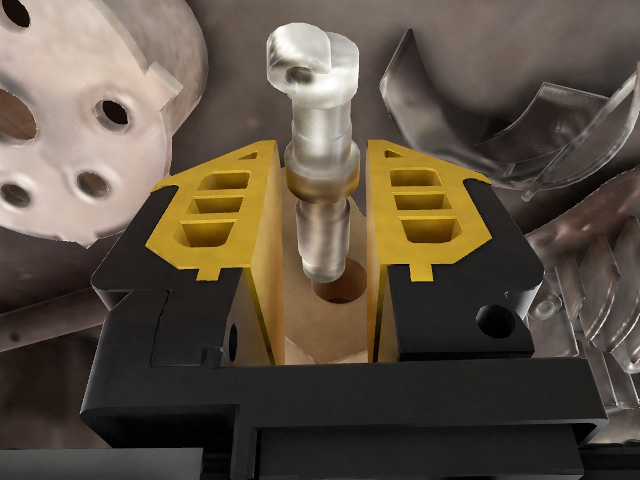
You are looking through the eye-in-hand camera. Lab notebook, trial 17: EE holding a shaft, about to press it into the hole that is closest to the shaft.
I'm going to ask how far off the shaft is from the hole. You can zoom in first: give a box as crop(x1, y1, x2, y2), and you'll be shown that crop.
crop(220, 130, 430, 340)
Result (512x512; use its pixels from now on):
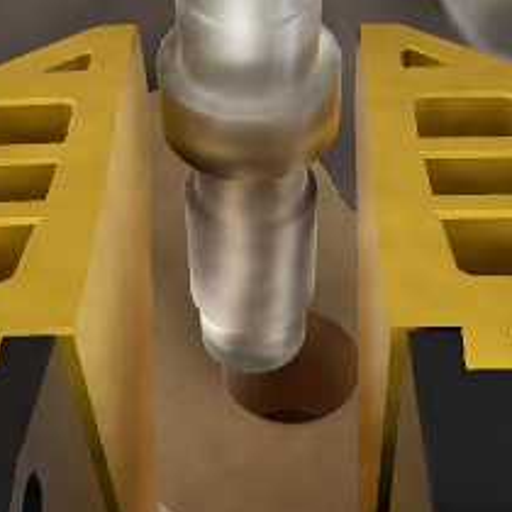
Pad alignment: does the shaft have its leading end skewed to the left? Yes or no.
yes
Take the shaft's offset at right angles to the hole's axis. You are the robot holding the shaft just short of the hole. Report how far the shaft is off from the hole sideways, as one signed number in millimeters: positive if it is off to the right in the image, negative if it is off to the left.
-5.1 mm
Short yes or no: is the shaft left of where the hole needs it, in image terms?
Yes
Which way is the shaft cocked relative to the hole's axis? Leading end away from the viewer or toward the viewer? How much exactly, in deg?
0 degrees
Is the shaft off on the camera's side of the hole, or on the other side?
the other side
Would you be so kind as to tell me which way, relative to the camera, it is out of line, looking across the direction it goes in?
Away from the camera
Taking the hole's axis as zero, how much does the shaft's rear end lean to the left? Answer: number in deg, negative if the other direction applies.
0
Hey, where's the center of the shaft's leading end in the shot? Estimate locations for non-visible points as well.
(253, 333)
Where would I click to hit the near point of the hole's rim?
(291, 424)
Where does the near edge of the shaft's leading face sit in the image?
(252, 376)
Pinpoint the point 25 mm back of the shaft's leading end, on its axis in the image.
(252, 211)
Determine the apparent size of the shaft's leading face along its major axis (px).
103
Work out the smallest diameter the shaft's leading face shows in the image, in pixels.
82
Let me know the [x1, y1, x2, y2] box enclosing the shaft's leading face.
[201, 293, 304, 376]
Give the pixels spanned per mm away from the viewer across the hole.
6.0
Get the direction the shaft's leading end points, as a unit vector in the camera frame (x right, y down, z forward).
[0.01, 0.64, 0.77]
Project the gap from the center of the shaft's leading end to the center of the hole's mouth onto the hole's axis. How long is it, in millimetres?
3.0 mm
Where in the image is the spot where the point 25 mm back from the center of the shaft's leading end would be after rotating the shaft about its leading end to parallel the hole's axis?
(250, 212)
